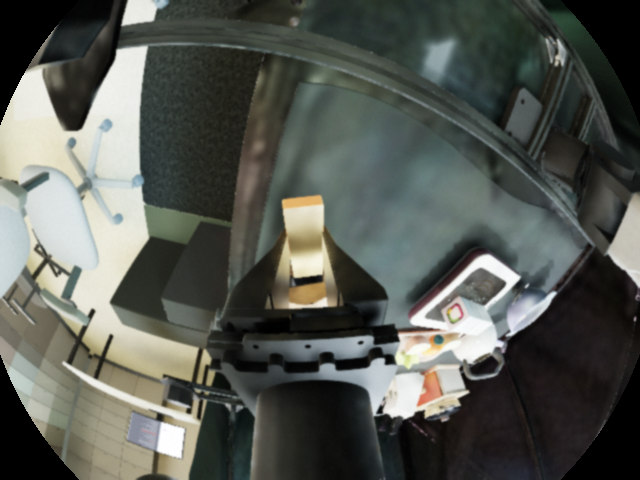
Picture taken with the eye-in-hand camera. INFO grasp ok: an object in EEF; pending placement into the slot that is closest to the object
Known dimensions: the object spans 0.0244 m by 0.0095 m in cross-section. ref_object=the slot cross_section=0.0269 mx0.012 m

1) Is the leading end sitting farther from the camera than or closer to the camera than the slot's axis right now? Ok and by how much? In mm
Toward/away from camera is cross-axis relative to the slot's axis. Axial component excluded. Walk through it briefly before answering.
Leading end at (307, 271), slot at (307, 278)
Gap along the axis ≈ 4.4 mm
Pushed straight in, it lands at (308, 275)
Its miss has a component of 2.9 px farther from the camera
Scale that way ≈ 0.84 px/mm
Offset = 2.9 / 0.84 = 3.5 mm
Answer: 3.5 mm farther
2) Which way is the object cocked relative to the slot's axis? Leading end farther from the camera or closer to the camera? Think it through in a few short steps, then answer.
If it were straight, the object would be seen about 45° from end-on
It's seen about 34° from end-on
Its back end leans 45 - 34 = 11° closer to the camera, so its leading end points farther from the camera
Answer: Farther
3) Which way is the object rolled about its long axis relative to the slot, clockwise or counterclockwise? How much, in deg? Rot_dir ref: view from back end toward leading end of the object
5° counterclockwise
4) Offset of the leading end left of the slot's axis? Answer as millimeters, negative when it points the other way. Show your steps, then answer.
Leading end at (307, 271), slot at (307, 278)
Gap along the axis ≈ 4.4 mm
Pushed straight in, it lands at (308, 275)
Its miss has a component of 3.0 px right
Scale that way ≈ 1.17 px/mm
Offset = 3.0 / 1.17 = 2.6 mm
Answer: -2.6
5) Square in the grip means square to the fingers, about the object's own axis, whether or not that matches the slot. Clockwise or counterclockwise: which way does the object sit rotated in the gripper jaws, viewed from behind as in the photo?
Counterclockwise
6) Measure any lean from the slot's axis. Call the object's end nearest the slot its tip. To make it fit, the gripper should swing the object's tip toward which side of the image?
Right
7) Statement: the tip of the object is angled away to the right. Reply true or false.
false
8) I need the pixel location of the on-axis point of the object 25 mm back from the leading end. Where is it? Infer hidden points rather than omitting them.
(306, 253)
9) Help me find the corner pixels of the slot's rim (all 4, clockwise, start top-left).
(292, 276), (322, 271), (323, 281), (291, 286)
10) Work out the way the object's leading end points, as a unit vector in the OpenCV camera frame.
[0.00, 0.66, 0.75]
